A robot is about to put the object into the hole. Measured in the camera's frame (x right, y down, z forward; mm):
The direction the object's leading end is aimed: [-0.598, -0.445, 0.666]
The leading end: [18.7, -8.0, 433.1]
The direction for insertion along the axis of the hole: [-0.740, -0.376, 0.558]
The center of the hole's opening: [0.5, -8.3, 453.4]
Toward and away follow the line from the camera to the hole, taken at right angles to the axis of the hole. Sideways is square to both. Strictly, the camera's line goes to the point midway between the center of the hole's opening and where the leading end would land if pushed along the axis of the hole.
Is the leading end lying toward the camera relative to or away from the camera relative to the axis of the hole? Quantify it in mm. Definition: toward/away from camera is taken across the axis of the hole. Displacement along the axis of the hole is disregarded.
7 mm toward
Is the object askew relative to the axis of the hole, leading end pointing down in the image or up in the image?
Up
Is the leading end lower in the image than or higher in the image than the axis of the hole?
Higher
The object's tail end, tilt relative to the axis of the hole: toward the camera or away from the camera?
Toward
